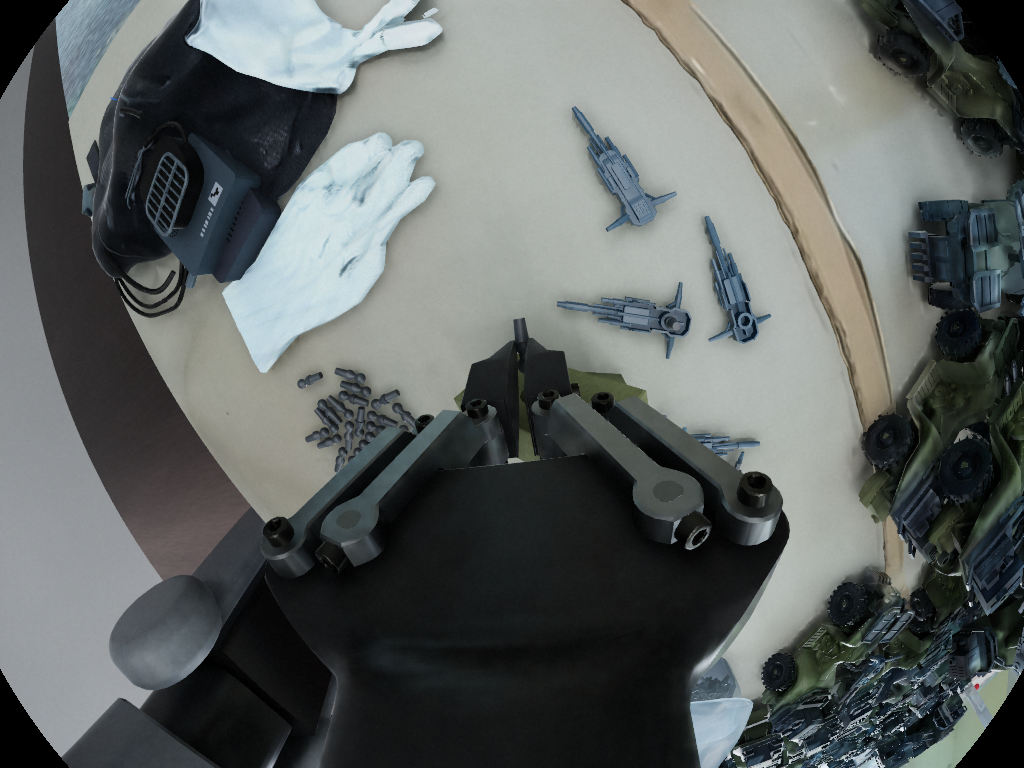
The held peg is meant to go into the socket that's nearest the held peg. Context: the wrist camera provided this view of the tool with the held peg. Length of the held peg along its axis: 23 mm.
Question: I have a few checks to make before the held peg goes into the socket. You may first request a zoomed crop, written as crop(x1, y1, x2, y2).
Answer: crop(450, 290, 600, 440)
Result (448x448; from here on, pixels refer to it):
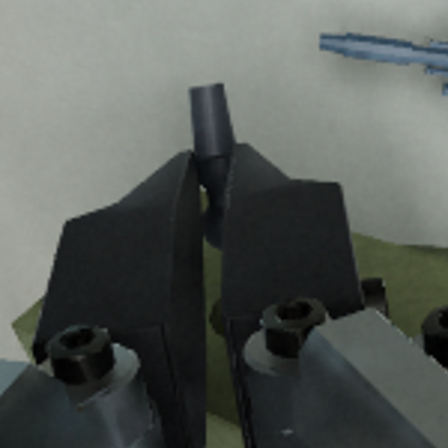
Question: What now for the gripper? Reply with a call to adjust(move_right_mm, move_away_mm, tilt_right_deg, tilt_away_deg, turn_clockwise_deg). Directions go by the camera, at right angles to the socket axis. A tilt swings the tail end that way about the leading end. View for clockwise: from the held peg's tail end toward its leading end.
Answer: adjust(0.4, -4.1, -12, -22, 0)
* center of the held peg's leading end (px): (230,250)
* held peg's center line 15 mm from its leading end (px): (214,143)
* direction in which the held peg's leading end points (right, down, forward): [0.15, 0.96, 0.22]
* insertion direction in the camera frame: [0.32, 0.76, 0.57]
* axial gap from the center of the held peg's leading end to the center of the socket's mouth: 7.5 mm
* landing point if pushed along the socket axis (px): (246,291)
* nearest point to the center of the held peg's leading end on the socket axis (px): (239,266)
